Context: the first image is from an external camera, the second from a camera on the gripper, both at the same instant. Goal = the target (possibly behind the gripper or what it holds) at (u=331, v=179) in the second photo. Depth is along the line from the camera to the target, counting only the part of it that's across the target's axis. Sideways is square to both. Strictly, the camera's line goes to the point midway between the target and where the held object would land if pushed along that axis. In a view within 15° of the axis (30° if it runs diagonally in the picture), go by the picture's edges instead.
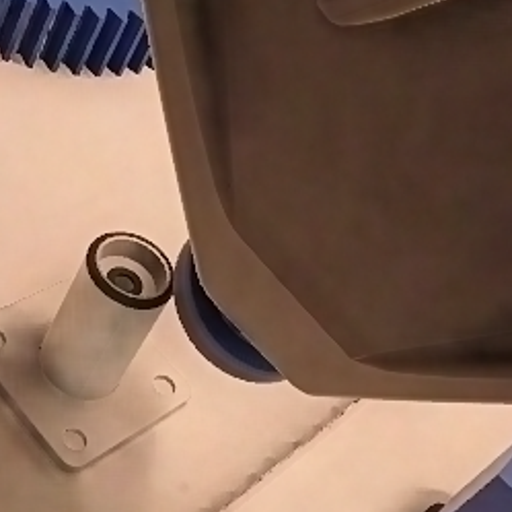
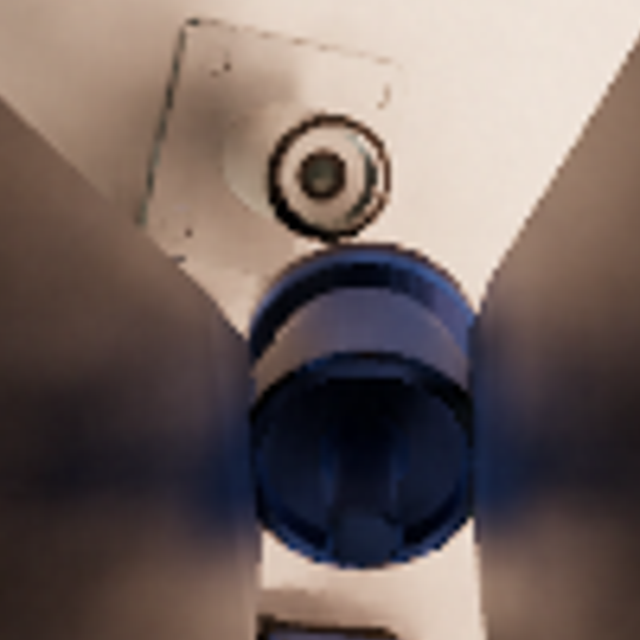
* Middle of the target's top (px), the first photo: (133, 266)
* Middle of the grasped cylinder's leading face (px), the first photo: (252, 299)
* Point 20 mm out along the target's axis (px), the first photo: (228, 99)
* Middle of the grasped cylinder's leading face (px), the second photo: (362, 347)
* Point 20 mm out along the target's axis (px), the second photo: (434, 218)
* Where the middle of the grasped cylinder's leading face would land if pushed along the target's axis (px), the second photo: (340, 330)
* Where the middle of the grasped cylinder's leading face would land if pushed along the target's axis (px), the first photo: (226, 335)

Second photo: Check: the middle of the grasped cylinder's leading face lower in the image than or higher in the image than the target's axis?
Lower

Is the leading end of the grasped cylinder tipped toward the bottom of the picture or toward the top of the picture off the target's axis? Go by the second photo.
Up

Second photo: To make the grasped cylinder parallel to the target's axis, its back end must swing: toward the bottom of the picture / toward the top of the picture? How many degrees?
Up, 19 deg

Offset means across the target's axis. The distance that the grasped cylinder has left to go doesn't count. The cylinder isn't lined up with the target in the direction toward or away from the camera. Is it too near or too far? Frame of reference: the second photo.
Too far

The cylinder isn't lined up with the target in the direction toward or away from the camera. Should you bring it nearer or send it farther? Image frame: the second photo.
Nearer

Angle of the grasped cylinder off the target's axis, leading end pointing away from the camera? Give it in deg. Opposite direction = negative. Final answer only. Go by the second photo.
8

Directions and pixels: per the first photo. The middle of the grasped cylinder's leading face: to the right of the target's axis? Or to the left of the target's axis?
Right

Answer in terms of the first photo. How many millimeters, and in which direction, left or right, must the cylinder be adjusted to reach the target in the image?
10 mm, left
